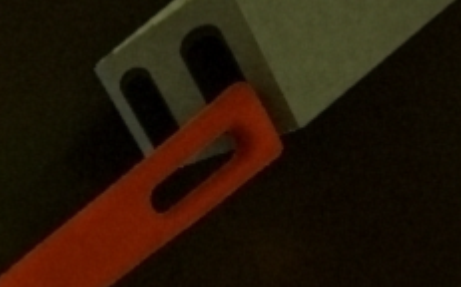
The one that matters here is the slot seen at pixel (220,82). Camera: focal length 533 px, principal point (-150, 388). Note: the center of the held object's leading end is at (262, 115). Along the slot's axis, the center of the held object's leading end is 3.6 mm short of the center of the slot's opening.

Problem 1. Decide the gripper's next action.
Swing the held object's tail end 7 deg toward the viewer, pivoting on its leading end. Shift the held object 13.0 mm toward the top of the picture and 6.2 mm away from the viewer. Then push it straight in.
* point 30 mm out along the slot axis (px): (132, 156)
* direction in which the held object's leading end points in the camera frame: [0.76, -0.64, -0.11]
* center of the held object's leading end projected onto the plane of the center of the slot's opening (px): (273, 105)
